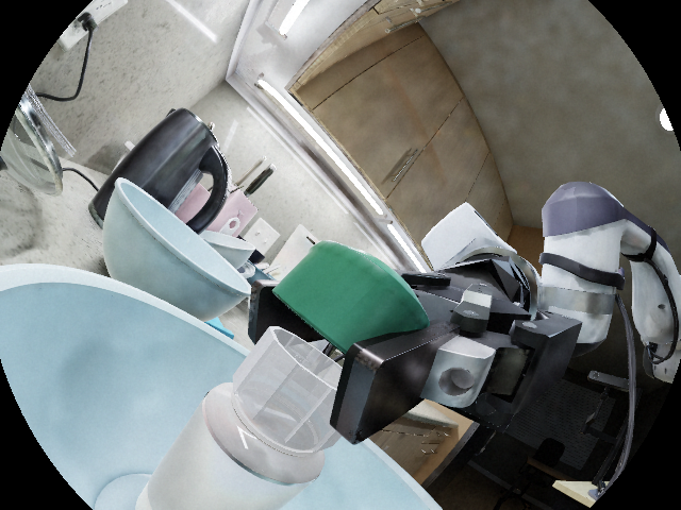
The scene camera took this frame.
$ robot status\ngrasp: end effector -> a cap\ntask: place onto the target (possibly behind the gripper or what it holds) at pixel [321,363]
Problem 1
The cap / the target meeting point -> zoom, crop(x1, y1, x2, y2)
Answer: crop(200, 220, 420, 440)
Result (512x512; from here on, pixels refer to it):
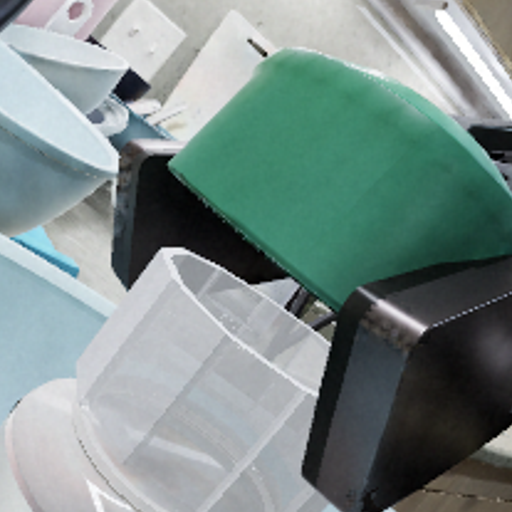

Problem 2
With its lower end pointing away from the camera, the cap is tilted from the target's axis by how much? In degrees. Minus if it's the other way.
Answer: -7

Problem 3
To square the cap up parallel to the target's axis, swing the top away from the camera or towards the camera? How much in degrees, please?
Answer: towards, 7°

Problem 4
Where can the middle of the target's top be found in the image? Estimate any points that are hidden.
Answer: (281, 333)

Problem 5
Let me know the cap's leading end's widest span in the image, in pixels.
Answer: 344 px

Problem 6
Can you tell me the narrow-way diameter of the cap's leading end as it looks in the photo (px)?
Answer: 10 px

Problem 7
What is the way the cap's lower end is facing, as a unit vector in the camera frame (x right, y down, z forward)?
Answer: [-0.65, 0.70, -0.31]

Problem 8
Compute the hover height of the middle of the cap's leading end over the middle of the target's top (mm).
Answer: 6 mm

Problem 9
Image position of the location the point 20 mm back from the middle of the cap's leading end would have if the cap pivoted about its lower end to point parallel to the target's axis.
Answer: (391, 146)

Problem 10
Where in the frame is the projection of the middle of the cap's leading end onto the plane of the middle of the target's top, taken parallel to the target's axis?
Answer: (262, 320)
